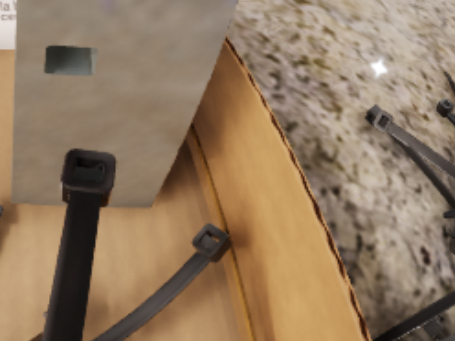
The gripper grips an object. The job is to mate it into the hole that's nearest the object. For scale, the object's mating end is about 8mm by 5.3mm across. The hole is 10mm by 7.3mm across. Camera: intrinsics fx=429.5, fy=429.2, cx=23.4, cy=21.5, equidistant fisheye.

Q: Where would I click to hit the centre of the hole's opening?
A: x=70, y=61
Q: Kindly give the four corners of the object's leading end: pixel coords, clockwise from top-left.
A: x=65, y=145, x=114, y=145, x=110, y=165, x=64, y=165
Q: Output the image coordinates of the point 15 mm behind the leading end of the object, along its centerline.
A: x=92, y=246
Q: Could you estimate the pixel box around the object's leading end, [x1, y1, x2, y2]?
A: [64, 145, 114, 165]
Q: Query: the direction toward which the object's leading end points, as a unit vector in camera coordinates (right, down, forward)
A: [0.06, -0.57, 0.82]
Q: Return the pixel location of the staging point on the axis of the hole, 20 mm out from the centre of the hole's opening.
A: x=72, y=141
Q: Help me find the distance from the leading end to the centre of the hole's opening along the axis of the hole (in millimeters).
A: 24.7 mm
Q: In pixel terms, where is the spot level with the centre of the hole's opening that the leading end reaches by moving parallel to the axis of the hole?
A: x=82, y=52
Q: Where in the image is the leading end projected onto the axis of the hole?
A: x=73, y=164
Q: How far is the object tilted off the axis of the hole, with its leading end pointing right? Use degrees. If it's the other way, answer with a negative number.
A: 0
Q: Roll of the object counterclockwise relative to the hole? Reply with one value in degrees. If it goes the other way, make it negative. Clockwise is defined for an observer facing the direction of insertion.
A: 4
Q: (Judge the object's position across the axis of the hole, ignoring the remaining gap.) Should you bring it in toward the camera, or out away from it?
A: Out away from it
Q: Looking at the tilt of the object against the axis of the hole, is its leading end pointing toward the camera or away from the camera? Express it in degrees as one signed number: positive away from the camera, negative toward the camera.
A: 0
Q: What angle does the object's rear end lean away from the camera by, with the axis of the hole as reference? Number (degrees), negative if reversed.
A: 0
